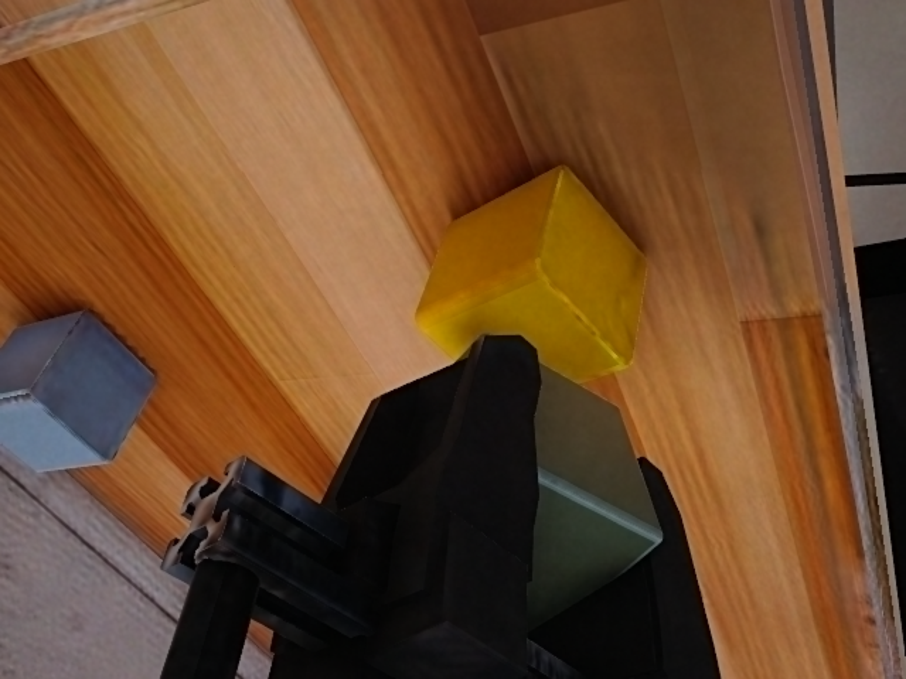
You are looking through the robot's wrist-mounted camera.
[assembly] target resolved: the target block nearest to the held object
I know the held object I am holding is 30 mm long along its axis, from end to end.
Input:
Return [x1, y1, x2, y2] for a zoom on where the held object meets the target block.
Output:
[260, 210, 670, 620]
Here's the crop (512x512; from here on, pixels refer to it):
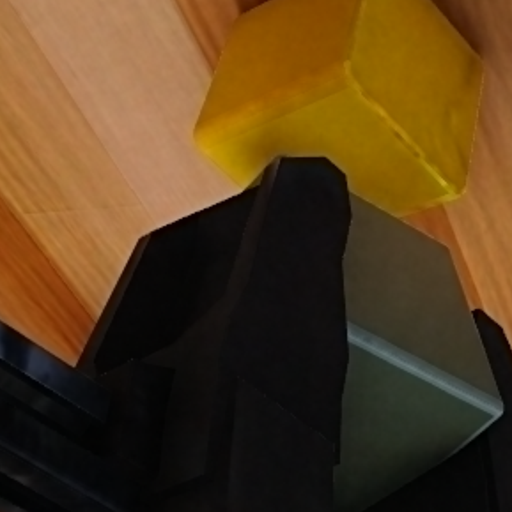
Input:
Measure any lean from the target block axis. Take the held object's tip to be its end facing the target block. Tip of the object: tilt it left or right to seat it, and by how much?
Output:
Right by 16°
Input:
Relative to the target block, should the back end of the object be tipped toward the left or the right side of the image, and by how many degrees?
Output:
Toward the left side, 16 degrees
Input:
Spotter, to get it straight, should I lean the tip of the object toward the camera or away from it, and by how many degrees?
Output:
Toward the camera, 16°
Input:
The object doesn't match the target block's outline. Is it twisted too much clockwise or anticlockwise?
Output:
anticlockwise
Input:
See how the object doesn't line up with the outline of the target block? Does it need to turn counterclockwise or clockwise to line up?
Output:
clockwise
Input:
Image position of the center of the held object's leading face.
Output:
[298, 269]
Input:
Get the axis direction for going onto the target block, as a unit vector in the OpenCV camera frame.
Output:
[0.24, -0.73, 0.64]
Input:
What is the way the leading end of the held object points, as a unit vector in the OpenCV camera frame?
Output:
[-0.07, -0.57, 0.82]
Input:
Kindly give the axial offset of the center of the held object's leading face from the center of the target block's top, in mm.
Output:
18.0 mm
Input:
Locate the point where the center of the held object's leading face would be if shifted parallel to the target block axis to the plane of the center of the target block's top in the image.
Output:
[324, 170]
